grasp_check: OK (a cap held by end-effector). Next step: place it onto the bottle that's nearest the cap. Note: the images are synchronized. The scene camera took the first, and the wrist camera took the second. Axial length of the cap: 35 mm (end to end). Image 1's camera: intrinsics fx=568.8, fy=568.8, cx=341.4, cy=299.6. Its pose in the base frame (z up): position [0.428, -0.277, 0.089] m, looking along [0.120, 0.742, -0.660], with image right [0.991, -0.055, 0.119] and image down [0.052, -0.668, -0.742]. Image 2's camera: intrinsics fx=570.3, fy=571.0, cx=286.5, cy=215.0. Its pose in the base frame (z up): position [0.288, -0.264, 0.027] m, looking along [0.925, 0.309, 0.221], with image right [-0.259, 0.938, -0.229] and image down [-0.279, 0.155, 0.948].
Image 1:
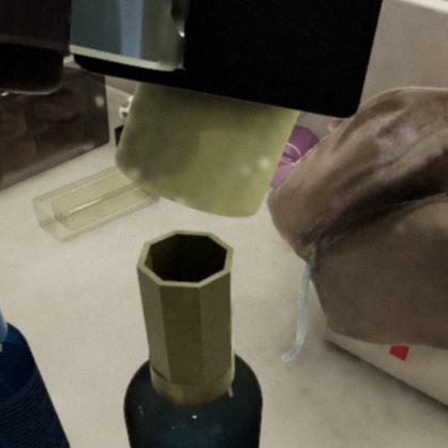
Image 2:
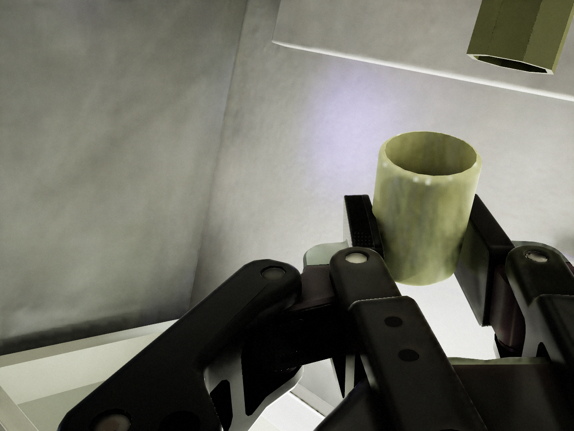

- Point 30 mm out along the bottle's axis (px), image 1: (176, 125)
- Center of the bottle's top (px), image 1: (186, 257)
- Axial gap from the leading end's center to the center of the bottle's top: 24.3 mm
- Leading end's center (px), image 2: (430, 151)
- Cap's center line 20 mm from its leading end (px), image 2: (420, 217)
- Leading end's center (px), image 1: (187, 189)
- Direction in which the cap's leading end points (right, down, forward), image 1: [-0.40, 0.86, 0.31]
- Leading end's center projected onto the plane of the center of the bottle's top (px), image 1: (194, 294)
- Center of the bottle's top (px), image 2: (509, 64)
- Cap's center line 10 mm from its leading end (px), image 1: (206, 134)

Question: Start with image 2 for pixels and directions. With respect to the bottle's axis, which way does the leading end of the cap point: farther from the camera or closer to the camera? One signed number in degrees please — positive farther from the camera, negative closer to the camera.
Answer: -26

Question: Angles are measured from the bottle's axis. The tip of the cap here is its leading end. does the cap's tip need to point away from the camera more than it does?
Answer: yes

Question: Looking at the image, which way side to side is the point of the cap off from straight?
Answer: Left
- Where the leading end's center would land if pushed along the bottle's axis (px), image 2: (459, 51)
